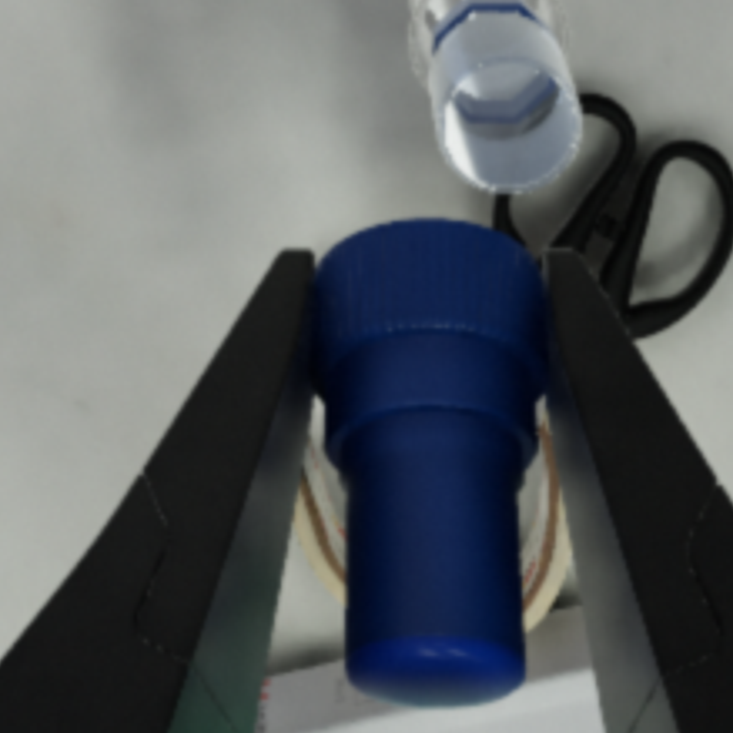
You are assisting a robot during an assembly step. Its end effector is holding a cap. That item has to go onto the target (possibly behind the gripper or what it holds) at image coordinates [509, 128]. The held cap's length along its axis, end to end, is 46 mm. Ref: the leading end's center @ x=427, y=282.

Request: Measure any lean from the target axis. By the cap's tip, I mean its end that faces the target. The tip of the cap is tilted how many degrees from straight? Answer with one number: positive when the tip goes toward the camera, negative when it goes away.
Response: +33°
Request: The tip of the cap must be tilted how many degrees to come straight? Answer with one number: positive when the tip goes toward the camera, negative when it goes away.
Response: -33°
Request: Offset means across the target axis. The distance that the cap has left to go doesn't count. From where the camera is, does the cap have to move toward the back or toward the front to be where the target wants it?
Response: front
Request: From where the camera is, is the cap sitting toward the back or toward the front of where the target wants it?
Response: back
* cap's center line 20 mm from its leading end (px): x=430, y=437
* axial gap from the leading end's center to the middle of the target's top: 24.9 mm
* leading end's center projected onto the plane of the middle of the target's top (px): x=427, y=210
